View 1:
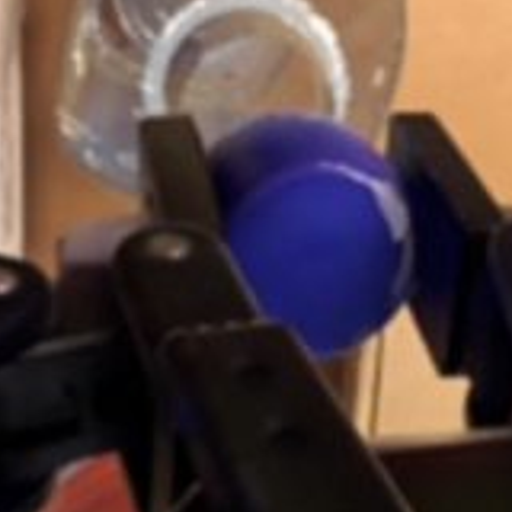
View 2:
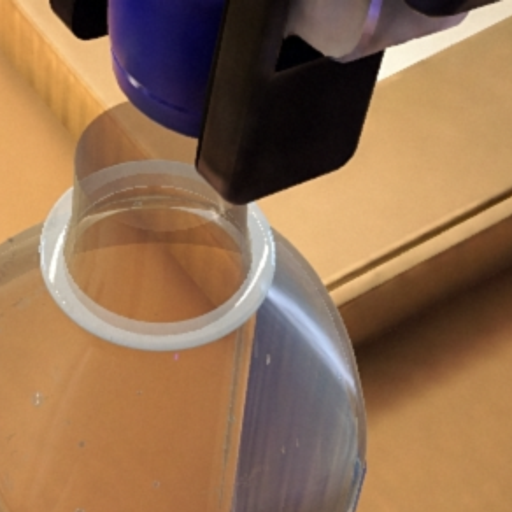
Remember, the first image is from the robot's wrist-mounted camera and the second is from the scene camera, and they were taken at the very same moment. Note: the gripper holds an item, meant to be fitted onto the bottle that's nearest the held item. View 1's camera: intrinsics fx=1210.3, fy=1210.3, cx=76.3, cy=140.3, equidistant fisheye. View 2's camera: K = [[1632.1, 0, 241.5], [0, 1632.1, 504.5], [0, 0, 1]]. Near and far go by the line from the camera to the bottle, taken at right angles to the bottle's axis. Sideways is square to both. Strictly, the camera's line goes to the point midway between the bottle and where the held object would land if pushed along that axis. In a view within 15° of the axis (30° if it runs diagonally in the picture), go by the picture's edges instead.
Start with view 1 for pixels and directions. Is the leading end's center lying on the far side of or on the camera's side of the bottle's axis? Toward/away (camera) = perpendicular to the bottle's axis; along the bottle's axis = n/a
Far side
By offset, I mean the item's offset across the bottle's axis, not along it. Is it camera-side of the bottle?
No.
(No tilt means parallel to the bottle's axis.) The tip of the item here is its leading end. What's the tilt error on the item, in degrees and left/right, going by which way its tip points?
2° left
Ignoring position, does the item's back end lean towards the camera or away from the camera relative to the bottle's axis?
Away
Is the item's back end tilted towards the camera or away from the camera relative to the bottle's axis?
Away
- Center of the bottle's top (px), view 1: (258, 115)
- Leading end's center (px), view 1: (285, 206)
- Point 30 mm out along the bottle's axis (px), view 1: (283, 167)
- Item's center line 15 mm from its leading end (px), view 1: (307, 246)
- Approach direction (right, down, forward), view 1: [0.04, -0.23, 0.97]
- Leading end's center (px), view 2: (224, 69)
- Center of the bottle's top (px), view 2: (162, 161)
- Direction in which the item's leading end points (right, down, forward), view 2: [-0.08, 0.58, 0.81]
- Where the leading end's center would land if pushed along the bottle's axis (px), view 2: (221, 110)
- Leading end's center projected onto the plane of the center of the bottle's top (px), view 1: (279, 192)
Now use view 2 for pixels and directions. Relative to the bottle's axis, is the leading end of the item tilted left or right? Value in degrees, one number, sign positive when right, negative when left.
-1
